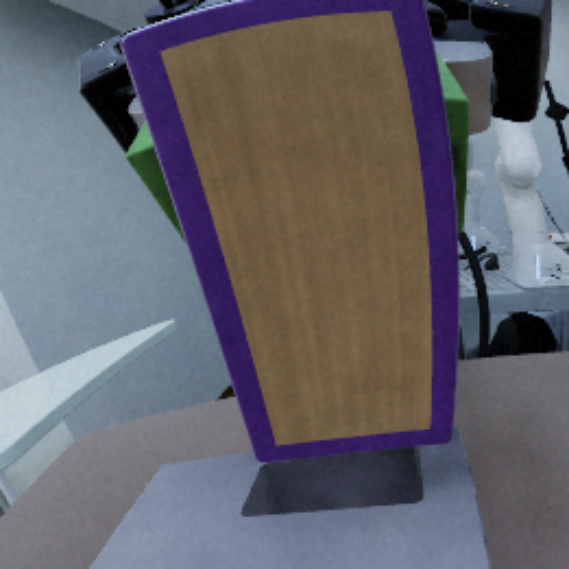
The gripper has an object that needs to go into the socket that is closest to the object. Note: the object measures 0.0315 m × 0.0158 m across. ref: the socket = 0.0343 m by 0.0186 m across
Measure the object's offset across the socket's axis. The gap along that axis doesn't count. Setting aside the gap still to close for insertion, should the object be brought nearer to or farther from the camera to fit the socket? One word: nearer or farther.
farther
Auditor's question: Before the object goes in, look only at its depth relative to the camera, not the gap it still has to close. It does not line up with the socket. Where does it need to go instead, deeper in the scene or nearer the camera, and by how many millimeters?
Deeper in the scene, 4.2 mm
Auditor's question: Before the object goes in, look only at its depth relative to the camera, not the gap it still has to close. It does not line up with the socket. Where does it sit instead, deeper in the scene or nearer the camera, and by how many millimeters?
Nearer the camera, 4.2 mm
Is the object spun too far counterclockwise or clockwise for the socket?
Counterclockwise
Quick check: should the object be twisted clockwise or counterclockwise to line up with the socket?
clockwise
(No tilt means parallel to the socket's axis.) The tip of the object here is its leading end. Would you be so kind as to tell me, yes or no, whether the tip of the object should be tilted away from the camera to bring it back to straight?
No
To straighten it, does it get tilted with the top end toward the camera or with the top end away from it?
Top away
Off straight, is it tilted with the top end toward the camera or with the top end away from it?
Top toward
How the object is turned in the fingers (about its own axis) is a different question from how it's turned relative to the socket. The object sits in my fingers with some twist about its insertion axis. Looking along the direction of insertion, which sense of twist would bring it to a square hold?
Clockwise
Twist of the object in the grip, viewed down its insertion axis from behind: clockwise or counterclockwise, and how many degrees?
Counterclockwise 9°
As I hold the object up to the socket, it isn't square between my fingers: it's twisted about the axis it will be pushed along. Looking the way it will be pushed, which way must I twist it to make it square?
Clockwise
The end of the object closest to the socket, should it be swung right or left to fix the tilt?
It should be swung right.
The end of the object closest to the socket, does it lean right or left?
It leans left.
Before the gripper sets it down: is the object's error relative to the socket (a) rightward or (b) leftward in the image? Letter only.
a
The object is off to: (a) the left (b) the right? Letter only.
b
